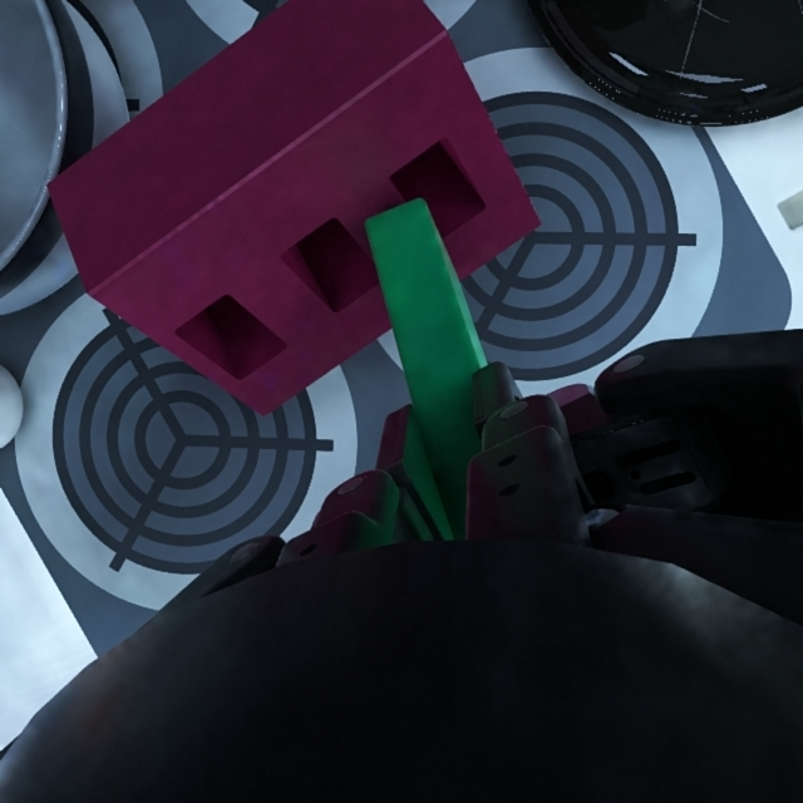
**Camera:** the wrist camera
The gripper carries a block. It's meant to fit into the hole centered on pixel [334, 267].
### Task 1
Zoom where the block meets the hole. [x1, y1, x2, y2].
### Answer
[200, 70, 700, 570]
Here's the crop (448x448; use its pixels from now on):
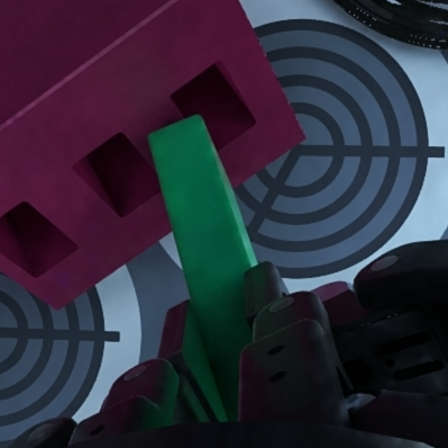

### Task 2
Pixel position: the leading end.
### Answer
(190, 159)

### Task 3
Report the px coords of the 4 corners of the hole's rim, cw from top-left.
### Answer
(69, 167), (120, 130), (167, 186), (121, 218)

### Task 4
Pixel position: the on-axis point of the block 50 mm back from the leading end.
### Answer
(234, 305)

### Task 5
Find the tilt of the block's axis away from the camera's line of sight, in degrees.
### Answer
43°

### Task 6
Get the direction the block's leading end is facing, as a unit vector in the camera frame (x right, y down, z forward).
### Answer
[-0.20, -0.76, 0.61]

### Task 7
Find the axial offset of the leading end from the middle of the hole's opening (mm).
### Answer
6.3 mm

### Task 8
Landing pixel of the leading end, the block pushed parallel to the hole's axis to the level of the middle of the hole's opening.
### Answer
(179, 143)

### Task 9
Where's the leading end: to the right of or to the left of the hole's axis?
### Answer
right

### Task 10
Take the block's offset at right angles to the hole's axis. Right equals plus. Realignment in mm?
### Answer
-18.1 mm

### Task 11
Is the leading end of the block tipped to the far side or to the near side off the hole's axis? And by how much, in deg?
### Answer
far side, 9°

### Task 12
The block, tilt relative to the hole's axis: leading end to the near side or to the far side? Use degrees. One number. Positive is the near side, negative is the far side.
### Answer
-9

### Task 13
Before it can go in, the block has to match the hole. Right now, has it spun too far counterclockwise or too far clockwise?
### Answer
clockwise

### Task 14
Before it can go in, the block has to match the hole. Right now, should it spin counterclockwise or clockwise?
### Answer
counterclockwise

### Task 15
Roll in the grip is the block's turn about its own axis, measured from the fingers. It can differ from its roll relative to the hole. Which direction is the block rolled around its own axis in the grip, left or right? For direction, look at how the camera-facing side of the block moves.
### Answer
right

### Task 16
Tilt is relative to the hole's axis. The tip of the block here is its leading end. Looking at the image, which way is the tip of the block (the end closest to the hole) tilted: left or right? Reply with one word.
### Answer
right

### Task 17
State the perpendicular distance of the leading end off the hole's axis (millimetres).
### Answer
18.1 mm
